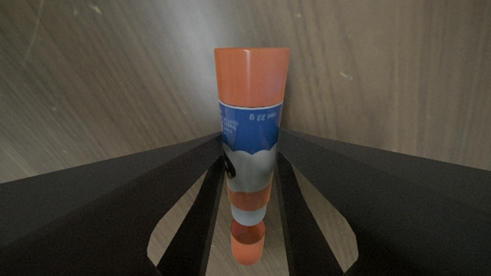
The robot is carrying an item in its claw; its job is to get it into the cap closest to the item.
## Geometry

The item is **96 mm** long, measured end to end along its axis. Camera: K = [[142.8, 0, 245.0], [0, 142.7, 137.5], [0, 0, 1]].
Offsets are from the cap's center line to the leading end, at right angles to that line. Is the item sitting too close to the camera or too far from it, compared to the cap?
Too close
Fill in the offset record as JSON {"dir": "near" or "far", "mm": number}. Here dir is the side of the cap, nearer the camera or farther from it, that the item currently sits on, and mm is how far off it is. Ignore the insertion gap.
{"dir": "near", "mm": 3.4}
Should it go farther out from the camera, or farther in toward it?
Farther out from the camera, 3.4 mm.
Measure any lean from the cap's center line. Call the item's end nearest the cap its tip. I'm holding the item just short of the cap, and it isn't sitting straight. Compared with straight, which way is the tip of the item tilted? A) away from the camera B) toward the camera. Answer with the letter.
A
